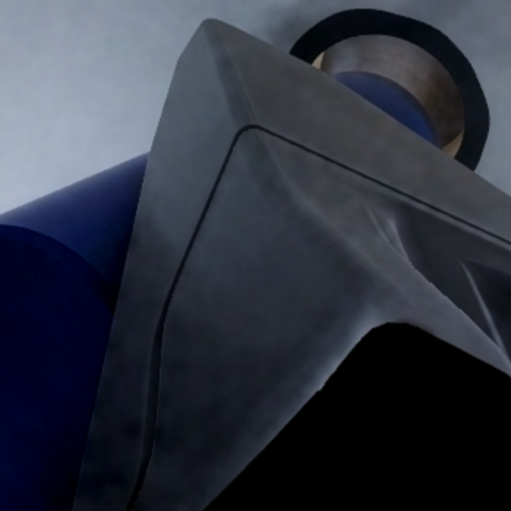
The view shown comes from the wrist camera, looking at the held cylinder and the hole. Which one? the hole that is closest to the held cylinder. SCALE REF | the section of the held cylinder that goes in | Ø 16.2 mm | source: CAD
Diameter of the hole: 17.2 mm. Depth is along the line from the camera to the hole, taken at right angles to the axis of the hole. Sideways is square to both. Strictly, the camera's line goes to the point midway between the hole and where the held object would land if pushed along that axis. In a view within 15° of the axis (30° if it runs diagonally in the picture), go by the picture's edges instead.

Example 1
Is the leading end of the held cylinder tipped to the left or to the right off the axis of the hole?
right
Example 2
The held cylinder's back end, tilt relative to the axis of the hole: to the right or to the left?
left
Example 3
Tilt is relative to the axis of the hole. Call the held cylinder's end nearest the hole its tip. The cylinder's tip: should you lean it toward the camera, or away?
toward
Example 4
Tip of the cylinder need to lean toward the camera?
Yes
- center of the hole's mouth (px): [380, 114]
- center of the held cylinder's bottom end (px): [360, 155]
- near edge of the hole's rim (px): [418, 45]
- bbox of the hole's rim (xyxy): [298, 34, 463, 191]
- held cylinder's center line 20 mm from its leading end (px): [268, 215]
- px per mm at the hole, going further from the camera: 8.9
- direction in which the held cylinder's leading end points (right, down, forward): [0.38, -0.13, 0.91]
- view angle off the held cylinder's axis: 24.7 deg
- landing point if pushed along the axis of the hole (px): [381, 117]
